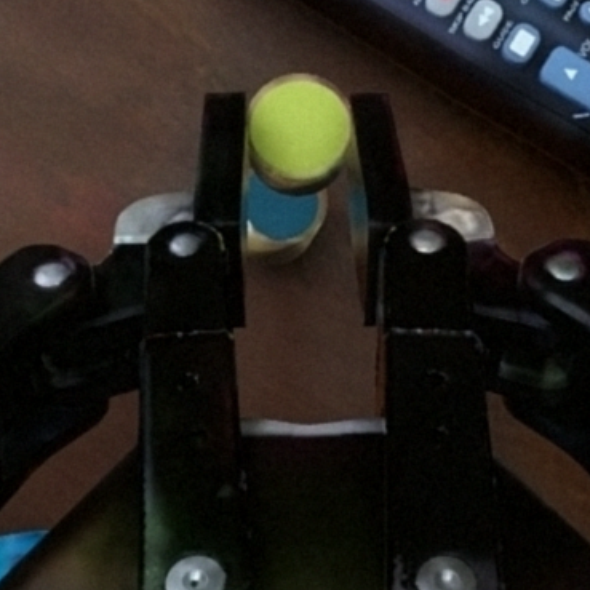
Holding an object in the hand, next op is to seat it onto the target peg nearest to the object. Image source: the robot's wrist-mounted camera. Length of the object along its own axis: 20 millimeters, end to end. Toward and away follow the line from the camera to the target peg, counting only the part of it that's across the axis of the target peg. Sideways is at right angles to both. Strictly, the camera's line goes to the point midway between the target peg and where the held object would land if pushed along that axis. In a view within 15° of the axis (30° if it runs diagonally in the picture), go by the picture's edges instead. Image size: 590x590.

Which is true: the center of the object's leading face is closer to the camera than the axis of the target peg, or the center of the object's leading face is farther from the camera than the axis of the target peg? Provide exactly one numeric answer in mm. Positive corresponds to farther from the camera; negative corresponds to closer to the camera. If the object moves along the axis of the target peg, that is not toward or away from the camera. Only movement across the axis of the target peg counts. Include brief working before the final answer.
Leading end at [297, 147], target peg at [284, 197]
Gap along the axis ≈ 21.4 mm
Pushed straight on, it lands at [281, 185]
Its miss has a component of 9.2 px farther from the camera
Scale that way ≈ 4.66 px/mm
Offset = 9.2 / 4.66 = 2.0 mm
Final answer: 2.0

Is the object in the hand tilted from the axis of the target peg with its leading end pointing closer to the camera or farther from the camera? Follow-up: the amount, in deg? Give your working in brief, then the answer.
Leading end at [297, 147]
10 mm back along its center line: [298, 136]
If it were straight, that would be at [306, 127]
The difference has a component of 10.7 px closer to the camera
At about 5.23 px/mm, that's 10.7 / 5.23 = 2.0 mm
Its top leans asin(2.0 / 10) = 12° that way, so its leading end points farther from the camera
Final answer: farther, 12°

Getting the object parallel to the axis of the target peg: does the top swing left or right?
right

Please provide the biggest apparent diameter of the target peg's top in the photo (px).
90 px

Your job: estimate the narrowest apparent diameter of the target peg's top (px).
83 px

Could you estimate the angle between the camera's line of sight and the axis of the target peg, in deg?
20°

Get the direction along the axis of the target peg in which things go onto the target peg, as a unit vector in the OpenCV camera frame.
[-0.13, 0.31, 0.94]

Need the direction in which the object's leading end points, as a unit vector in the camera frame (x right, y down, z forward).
[0.00, 0.15, 0.99]

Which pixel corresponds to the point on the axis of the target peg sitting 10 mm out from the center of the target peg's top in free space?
[291, 180]

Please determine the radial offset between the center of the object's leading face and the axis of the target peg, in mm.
2.5 mm

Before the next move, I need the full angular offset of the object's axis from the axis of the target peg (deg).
12°
